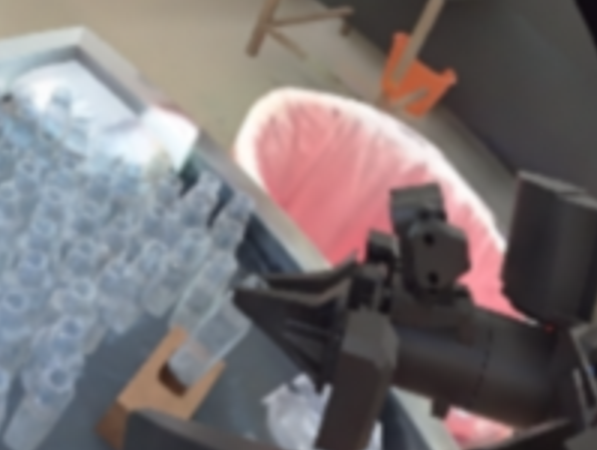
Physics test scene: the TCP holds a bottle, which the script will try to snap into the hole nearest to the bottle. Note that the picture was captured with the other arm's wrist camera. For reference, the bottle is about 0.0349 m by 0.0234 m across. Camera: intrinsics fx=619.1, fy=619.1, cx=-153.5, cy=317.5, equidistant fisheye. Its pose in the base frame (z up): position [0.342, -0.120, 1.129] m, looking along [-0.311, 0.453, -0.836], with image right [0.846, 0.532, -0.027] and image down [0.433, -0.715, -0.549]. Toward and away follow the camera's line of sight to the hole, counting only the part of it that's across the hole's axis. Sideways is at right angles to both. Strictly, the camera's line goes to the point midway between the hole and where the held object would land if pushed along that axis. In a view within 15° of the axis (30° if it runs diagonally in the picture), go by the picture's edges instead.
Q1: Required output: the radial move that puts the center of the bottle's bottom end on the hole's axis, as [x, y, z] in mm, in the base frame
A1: [0.2, 0.4, 0.0]
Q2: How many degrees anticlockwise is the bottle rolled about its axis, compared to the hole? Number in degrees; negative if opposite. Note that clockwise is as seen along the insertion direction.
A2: -2
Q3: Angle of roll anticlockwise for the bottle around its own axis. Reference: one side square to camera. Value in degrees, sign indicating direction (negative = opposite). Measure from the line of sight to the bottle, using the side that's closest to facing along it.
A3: +5
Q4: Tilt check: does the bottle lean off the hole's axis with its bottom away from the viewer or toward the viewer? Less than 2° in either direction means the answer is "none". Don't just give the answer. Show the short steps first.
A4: If it were straight, the bottle would be seen about 40° from end-on
It's seen about 56° from end-on
Its top leans 56 - 40 = 16° away from the viewer, so its bottom points toward the viewer
So: Toward
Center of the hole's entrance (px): (180, 371)
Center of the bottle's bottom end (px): (184, 367)
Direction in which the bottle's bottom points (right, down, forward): [-0.23, 0.63, 0.74]
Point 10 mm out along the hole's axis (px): (187, 364)
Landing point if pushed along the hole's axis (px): (180, 372)
